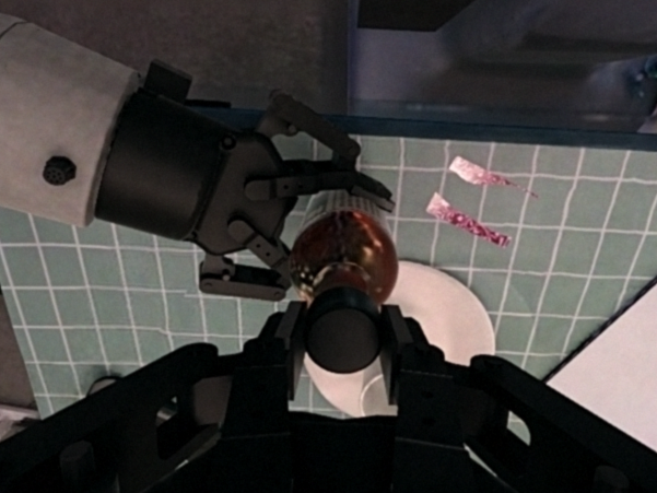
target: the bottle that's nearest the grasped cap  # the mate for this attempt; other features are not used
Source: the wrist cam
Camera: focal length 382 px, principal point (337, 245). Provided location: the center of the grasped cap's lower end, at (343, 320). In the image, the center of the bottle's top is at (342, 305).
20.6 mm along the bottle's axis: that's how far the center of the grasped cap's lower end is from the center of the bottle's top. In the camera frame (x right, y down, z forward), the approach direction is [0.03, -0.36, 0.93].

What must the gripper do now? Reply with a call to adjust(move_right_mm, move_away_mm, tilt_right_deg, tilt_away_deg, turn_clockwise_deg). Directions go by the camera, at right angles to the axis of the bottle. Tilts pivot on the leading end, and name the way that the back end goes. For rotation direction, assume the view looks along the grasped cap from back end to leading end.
adjust(-0.5, 4.9, 0, 4, 0)
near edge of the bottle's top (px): (343, 281)
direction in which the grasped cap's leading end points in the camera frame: [0.02, -0.30, 0.95]
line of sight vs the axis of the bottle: 29.7°
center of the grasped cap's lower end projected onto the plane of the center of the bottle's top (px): (343, 296)
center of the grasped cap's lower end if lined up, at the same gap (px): (341, 330)
